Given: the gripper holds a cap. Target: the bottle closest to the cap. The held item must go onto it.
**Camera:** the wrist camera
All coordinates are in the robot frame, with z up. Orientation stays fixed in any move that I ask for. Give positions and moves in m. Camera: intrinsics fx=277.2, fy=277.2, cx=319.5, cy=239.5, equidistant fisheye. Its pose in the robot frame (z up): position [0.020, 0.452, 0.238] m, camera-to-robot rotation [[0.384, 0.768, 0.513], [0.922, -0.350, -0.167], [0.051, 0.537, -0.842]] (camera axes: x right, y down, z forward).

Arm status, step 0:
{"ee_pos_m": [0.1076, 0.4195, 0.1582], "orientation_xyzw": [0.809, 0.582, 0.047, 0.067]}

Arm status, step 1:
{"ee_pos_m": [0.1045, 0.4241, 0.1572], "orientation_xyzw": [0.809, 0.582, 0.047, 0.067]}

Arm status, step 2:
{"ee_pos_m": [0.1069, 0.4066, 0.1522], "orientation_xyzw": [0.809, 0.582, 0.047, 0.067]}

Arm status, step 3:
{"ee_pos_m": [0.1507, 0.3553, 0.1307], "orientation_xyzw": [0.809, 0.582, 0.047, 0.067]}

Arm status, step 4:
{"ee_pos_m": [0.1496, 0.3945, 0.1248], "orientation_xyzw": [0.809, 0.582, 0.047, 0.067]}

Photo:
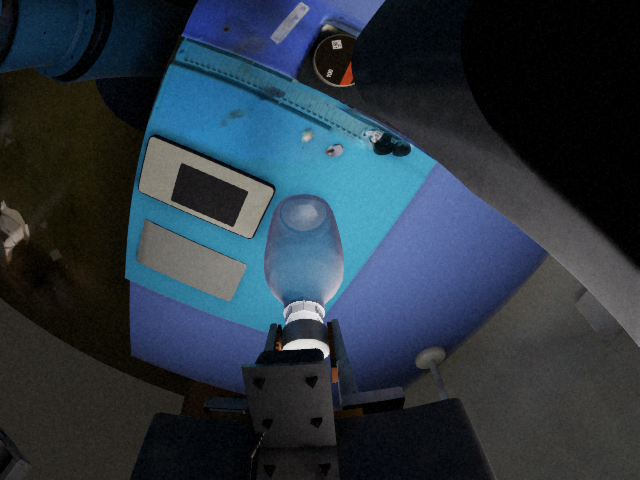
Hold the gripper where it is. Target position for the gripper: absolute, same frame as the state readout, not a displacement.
[0.1496, 0.3945, 0.1248]

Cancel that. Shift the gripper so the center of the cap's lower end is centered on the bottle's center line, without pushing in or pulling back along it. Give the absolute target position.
[0.1463, 0.3954, 0.1248]
